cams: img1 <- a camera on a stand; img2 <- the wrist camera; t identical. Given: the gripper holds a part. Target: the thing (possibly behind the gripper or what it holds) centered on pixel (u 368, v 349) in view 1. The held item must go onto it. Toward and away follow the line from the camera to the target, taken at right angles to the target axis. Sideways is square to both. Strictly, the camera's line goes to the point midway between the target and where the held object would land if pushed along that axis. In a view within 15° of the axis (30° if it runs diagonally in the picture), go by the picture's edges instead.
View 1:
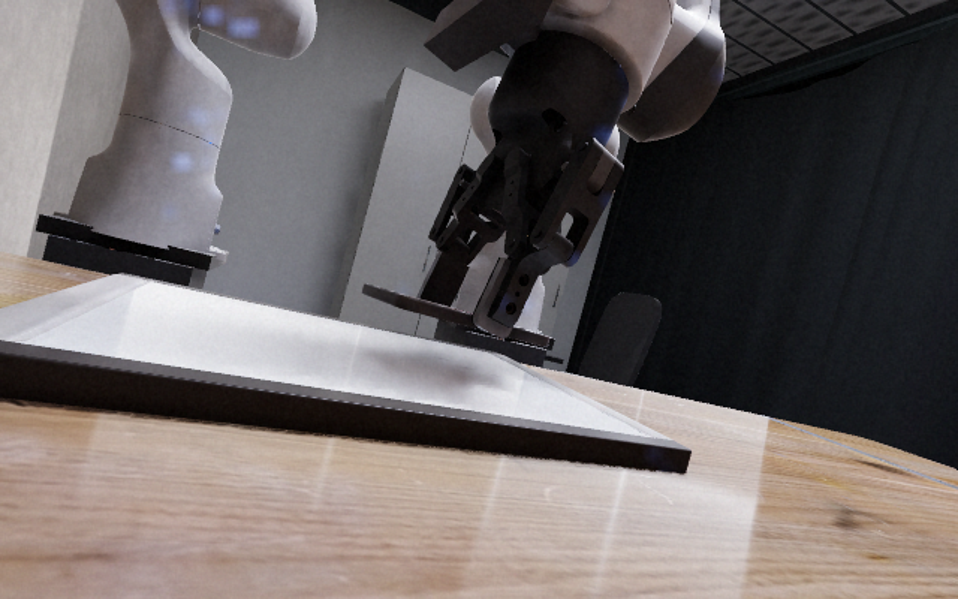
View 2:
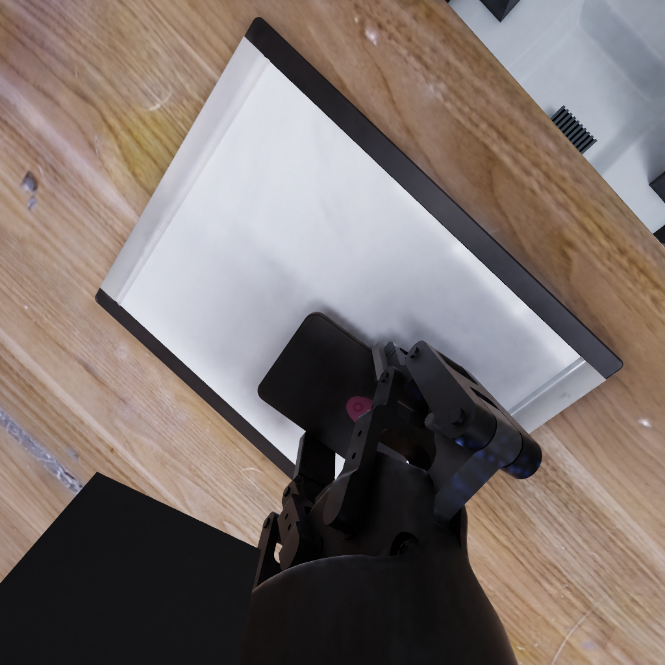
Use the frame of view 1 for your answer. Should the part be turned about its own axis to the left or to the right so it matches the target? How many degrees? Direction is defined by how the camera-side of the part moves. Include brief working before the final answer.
Across its leading end, its midline runs from (376, 299) to (519, 338)
Matched to the target, that would run from (373, 298) to (523, 339)
So it's rolled about 7° to the right
So: Left, 7°

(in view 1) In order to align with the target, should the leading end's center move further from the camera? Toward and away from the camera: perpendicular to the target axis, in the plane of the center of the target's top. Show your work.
View 1: leading end at (454, 320), target at (368, 349)
View 2: leading end at (350, 398), target at (320, 327)
Let g be the gap along the axis, d the offset away from view 1's camera, and s the offset to the right in view 1
s ≈ 42.5 mm
In view 1 it looks 27.4 mm out along the axis: 0.99 g + 0.17 d - 0.01 s = 27.4
In view 2 it looks 17.6 mm out along the axis: 0.36 g - 0.89 d + 0.28 s = 17.6
Solving: g = 27.3 mm, d = 4.6 mm
So: No

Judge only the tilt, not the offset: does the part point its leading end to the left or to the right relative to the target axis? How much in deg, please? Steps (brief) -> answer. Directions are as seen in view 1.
Leading end at (454, 320)
10 mm back along its center line: (459, 303)
If it were straight, that would be at (458, 303)
The difference has a component of 0.4 px to the right
At about 1.73 px/mm, that's 0.4 / 1.73 = 0.2 mm
Its rear end leans asin(0.2 / 10) = 1° that way, so its leading end points to the left
So: Left, 1°

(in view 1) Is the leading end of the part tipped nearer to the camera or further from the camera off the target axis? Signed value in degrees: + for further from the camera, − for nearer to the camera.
-2

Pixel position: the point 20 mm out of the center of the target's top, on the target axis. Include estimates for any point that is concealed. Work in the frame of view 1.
(377, 315)

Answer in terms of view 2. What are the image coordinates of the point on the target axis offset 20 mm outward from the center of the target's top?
(312, 336)

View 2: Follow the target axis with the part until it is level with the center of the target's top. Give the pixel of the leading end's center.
(357, 379)

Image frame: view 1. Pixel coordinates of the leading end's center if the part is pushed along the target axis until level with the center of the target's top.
(441, 366)
